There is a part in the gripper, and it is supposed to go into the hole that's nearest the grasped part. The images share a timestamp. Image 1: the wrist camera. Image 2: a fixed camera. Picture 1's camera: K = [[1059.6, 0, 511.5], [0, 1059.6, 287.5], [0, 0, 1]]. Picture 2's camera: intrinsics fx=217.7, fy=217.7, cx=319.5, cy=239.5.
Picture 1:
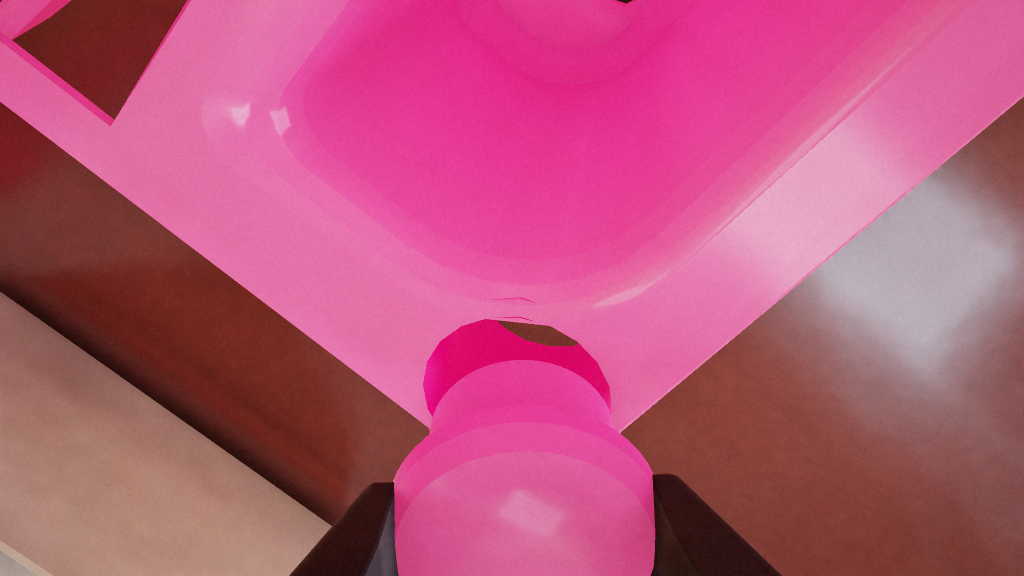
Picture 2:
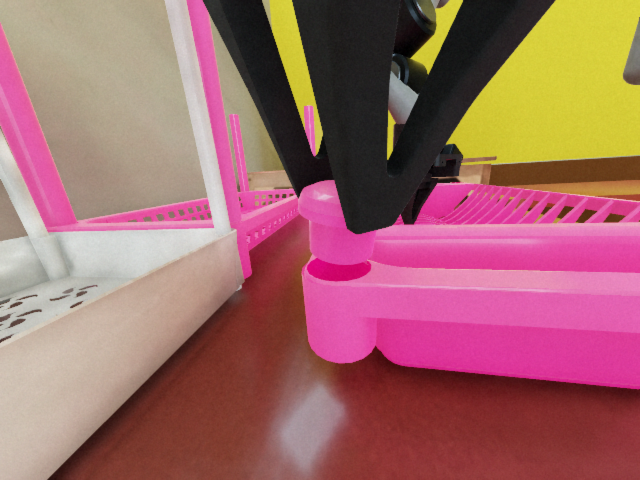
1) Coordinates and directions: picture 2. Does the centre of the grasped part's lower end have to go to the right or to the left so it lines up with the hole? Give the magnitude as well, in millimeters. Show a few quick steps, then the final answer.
Leading end at [340, 247], hole at [338, 266]
Gap along the axis ≈ 7.8 mm
Pushed straight in, it lands at [341, 268]
Its miss has a component of 2.7 px to the right
Scale that way ≈ 2.73 px/mm
Offset = 2.7 / 2.73 = 1.0 mm
=> 1.0 mm left

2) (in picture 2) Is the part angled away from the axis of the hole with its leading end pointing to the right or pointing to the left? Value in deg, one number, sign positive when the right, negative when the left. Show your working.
Leading end at [340, 247]
10 mm back along its center line: [343, 221]
If it were straight, that would be at [339, 220]
The difference has a component of 3.0 px to the right
At about 2.99 px/mm, that's 3.0 / 2.99 = 1.0 mm
Its tail end leans asin(1.0 / 10) = 6° that way, so its leading end points to the left
=> -6

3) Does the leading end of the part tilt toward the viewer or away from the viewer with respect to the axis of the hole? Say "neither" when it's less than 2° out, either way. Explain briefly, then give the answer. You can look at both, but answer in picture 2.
Leading end at [340, 247]
10 mm back along its center line: [343, 221]
If it were straight, that would be at [339, 220]
The difference has a component of 1.0 px toward the viewer
At about 0.63 px/mm, that's 1.0 / 0.63 = 1.6 mm
Its tail end leans asin(1.6 / 10) = 9° that way, so its leading end points away from the viewer
=> away

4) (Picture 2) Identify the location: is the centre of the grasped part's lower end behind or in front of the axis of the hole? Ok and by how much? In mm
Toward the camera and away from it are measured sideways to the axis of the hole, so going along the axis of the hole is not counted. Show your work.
Picture 2: leading end at [340, 247], hole at [338, 266]
Picture 1: leading end at [521, 436], hole at [516, 396]
Let g be the gap along the axis, d the offset away from picture 2's camera, and s the offset to the right in picture 2
s ≈ 1.0 mm
In picture 2 it looks 6.4 mm out along the axis: 0.91 g + 0.41 d = 6.4
In picture 1 it looks 2.0 mm across the axis (right is positive): -0.94 d + 0.34 s = 2.0
Solving: g = 7.8 mm, d = -1.8 mm
=> 1.8 mm in front

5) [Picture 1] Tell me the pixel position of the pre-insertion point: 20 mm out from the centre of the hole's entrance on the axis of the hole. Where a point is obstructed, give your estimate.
[484, 499]

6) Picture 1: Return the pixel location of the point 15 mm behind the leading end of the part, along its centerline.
[524, 522]

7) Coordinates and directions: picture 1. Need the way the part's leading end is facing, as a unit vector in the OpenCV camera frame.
[-0.01, -0.49, 0.87]

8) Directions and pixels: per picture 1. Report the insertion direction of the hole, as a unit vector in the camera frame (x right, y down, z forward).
[0.18, -0.48, 0.86]

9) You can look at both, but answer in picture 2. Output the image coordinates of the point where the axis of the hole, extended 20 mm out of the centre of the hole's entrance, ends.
[336, 212]

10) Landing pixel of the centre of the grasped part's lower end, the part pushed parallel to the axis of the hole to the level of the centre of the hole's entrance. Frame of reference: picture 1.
[532, 399]

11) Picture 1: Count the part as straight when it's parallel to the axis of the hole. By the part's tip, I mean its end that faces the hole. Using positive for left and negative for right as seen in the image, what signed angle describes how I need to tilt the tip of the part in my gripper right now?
-11°

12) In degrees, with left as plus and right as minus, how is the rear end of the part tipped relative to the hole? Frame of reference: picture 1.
-11°
